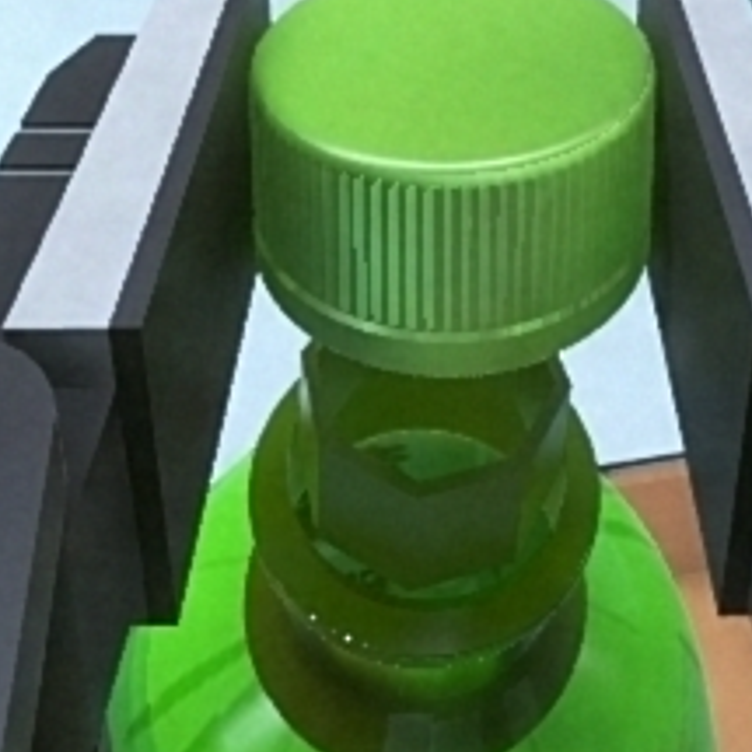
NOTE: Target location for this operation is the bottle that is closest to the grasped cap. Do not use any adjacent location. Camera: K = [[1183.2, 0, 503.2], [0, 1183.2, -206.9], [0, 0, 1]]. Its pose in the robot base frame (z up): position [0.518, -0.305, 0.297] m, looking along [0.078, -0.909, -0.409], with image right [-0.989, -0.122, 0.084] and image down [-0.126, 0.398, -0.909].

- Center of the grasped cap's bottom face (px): [453, 222]
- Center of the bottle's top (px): [436, 368]
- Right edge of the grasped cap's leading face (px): [648, 226]
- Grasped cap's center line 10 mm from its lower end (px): [453, 112]
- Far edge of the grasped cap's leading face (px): [464, 108]
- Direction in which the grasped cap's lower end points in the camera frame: [-0.01, 0.94, 0.34]
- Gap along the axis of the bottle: 24 mm
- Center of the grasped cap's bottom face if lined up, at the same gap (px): [453, 161]
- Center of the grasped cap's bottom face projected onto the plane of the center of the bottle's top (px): [435, 436]
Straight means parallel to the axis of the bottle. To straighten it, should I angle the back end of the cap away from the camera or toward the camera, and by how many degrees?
Toward the camera, 4.6 degrees
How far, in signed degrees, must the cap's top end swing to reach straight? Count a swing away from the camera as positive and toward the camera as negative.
-4.6°
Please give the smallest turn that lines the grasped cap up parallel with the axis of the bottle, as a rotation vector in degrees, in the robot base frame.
[-4, -5, 0]
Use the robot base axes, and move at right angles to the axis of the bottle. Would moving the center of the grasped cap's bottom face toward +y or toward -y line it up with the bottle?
-y
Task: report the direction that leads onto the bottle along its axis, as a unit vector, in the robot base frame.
[0.00, 0.00, -1.00]
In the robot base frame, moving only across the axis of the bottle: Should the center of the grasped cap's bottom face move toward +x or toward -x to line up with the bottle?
+x
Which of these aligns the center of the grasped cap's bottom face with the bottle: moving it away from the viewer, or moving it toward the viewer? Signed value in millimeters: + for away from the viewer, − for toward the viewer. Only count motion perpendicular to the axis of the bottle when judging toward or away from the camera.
7
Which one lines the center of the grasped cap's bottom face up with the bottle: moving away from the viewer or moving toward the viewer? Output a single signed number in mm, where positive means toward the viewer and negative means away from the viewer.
-7
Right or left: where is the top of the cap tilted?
left
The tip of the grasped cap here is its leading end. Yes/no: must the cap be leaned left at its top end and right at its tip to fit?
no
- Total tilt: 6.2°
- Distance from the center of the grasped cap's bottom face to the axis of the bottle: 7 mm
